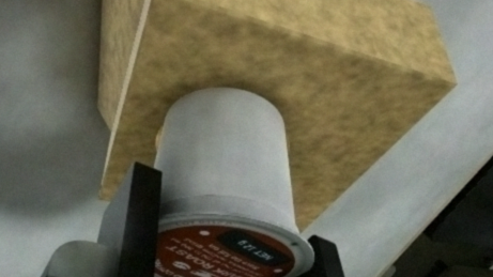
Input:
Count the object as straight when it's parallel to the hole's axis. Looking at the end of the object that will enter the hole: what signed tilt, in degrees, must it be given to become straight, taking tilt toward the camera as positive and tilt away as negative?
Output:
-2.3°

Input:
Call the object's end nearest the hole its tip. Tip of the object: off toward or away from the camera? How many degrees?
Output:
Toward, 2.3°

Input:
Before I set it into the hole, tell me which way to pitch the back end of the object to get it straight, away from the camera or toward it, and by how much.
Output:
Toward the camera by 2.3°

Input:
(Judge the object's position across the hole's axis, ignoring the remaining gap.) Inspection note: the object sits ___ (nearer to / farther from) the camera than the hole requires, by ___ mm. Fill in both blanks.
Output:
Nearer to, 13.1 mm
